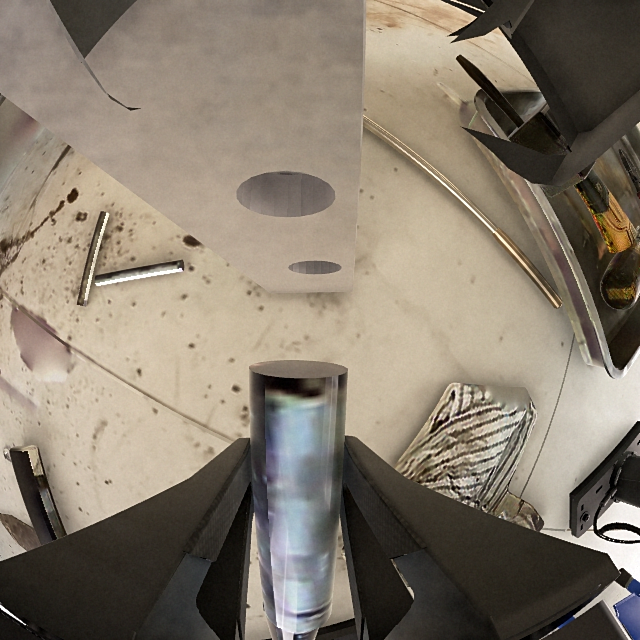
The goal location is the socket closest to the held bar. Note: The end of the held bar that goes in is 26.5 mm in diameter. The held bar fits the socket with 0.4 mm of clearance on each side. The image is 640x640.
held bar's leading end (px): (298, 367)
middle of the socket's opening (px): (285, 197)
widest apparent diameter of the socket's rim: 99 px
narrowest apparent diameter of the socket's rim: 46 px
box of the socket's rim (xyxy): [236, 171, 335, 217]
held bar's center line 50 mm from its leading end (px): (297, 519)
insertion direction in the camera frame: [0.00, -1.00, 0.09]
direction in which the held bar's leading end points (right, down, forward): [0.03, -1.00, -0.03]
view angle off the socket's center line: 62°
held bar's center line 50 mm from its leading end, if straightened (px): (300, 529)
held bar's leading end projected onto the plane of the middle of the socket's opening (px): (300, 206)

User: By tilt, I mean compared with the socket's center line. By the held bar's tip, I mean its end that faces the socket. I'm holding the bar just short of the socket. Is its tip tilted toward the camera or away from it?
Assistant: Toward the camera.

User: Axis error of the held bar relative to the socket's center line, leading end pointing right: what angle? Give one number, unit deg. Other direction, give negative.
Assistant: +1

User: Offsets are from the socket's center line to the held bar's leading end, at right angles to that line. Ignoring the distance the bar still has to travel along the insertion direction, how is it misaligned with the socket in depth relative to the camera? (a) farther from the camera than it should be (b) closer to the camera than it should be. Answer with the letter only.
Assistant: a

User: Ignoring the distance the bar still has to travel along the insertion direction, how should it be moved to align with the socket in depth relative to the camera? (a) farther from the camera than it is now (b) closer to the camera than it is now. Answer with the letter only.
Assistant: b
